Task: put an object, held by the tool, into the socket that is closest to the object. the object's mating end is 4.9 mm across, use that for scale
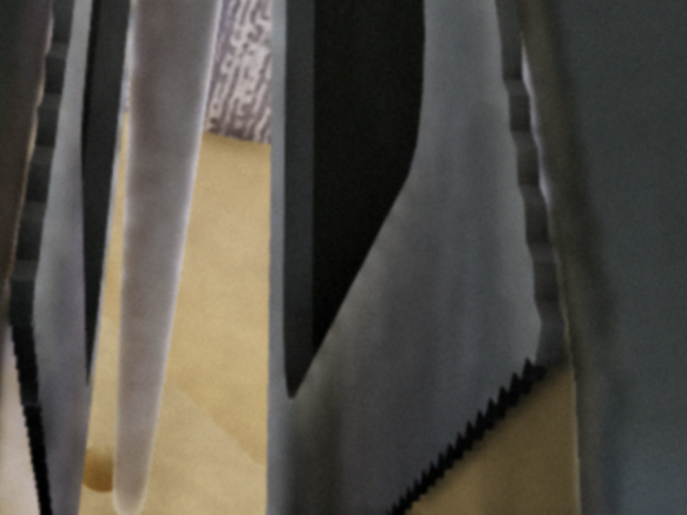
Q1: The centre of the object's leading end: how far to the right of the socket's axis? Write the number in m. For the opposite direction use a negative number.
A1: +0.0034
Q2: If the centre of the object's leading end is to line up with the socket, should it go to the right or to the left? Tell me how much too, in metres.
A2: left, 0.0034 m
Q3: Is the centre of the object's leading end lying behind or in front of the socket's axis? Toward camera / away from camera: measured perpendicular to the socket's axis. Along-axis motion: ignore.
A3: in front
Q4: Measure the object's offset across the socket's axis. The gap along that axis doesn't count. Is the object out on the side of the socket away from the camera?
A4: No
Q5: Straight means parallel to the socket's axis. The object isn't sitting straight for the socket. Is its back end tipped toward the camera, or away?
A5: Toward
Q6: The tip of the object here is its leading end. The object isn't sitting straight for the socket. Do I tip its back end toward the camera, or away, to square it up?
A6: Away
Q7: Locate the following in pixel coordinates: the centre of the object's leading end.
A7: (128, 504)
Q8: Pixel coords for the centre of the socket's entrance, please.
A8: (103, 468)
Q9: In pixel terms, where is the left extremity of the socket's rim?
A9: (76, 466)
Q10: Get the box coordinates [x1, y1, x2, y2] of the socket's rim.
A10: [76, 444, 129, 492]
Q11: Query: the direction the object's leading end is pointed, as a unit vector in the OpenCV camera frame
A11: [-0.03, 0.58, 0.81]
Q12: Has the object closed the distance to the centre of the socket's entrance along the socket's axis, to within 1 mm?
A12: no
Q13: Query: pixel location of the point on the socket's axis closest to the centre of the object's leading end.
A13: (105, 434)
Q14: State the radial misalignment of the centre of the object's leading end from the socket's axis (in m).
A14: 0.0096 m
